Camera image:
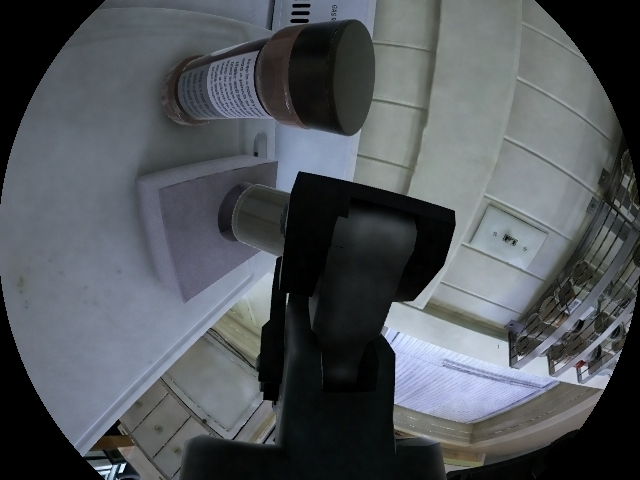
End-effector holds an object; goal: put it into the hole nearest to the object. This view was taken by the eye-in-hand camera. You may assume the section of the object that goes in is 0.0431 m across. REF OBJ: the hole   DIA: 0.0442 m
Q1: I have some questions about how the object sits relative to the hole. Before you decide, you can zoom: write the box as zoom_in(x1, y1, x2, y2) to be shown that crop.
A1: zoom_in(180, 130, 310, 260)
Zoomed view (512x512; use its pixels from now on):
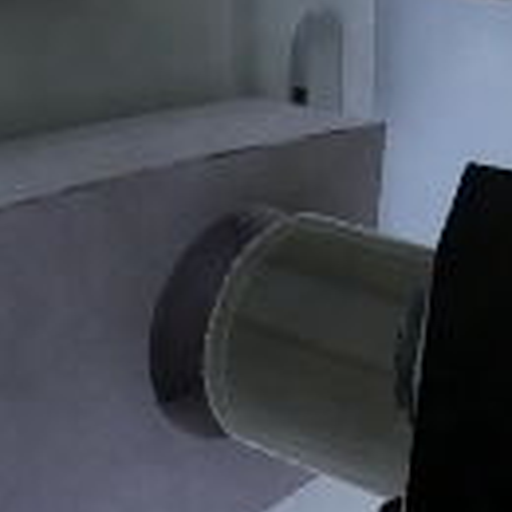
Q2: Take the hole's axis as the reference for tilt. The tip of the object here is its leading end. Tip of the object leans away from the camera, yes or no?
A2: No
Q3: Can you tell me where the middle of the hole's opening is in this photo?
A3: [239, 325]
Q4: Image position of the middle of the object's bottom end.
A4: [264, 322]
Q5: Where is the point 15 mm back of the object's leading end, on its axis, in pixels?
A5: [333, 346]
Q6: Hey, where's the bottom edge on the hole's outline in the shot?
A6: [199, 439]
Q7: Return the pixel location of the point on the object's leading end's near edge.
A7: [209, 301]
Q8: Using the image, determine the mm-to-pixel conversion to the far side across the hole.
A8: 3.5
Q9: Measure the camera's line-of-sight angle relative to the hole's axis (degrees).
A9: 50°
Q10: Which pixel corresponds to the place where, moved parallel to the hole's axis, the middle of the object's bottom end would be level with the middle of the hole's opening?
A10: [250, 317]
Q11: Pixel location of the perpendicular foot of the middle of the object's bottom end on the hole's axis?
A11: [253, 330]
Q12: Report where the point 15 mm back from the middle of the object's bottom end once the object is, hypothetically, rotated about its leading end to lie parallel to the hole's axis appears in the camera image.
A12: [327, 345]
